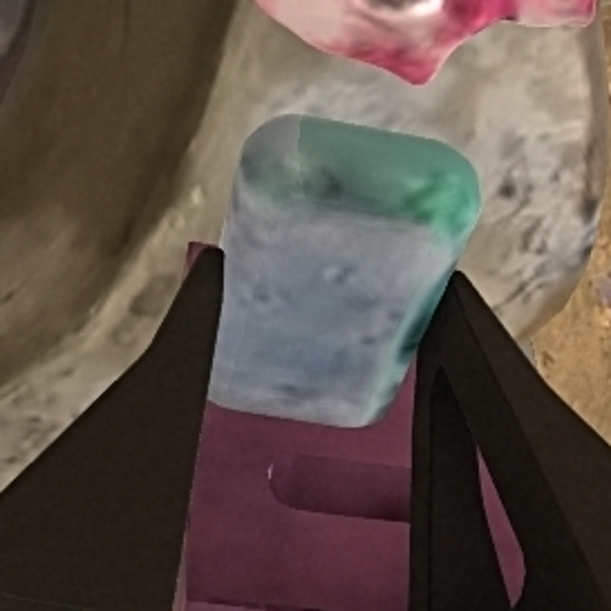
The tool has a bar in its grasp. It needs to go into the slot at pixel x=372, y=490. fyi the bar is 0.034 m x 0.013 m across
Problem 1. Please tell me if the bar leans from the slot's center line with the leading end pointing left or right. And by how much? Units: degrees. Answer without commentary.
left, 3.7°
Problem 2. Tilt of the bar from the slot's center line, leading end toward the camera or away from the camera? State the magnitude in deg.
away, 23.3°
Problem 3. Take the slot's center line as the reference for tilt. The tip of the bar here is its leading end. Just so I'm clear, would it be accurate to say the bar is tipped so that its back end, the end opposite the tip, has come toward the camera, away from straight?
Yes
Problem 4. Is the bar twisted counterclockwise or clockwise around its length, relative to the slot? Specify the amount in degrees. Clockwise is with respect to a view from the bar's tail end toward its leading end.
clockwise, 3.0°
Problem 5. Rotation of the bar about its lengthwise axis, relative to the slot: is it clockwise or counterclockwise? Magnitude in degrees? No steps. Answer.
clockwise, 3.0°
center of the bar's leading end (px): [286, 398]
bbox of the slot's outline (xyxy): [268, 453, 475, 526]
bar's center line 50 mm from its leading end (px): [352, 204]
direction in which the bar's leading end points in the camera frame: [-0.21, 0.69, 0.69]
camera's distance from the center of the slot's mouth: 20.7 cm
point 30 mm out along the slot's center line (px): [417, 349]
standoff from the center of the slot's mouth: 13.9 mm
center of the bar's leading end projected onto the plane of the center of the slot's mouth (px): [270, 461]
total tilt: 23.6°
